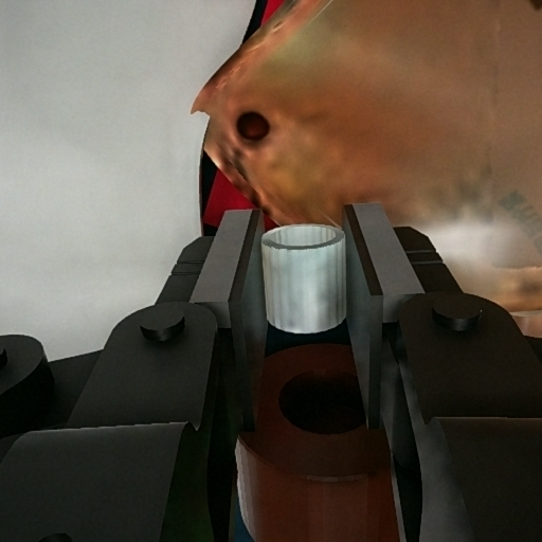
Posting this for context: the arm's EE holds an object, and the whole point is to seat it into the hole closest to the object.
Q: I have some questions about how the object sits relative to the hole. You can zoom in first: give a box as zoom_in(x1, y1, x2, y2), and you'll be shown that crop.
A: zoom_in(190, 150, 500, 460)
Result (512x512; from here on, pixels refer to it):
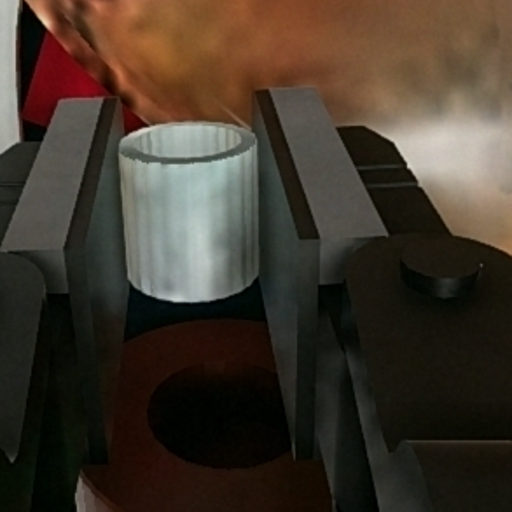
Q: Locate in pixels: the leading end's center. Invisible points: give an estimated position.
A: (192, 273)
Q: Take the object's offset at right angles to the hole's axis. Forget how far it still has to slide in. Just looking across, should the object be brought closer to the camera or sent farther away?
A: closer
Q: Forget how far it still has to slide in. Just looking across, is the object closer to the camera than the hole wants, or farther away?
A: farther away
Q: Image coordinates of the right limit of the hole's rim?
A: (307, 410)
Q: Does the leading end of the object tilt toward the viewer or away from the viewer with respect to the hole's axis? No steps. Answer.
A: toward
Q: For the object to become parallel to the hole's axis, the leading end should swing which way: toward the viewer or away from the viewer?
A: away
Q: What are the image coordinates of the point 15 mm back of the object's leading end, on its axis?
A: (187, 153)
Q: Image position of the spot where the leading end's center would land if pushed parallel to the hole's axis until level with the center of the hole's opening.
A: (196, 400)
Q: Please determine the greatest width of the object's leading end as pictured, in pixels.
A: 133 px
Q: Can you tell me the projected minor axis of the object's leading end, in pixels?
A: 60 px
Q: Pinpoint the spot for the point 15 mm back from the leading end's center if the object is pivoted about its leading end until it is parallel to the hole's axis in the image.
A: (189, 157)
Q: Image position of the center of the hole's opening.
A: (226, 410)
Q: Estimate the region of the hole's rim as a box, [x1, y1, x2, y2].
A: [146, 360, 307, 469]
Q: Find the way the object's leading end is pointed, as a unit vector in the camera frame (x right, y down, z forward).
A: [0.06, 0.93, 0.36]
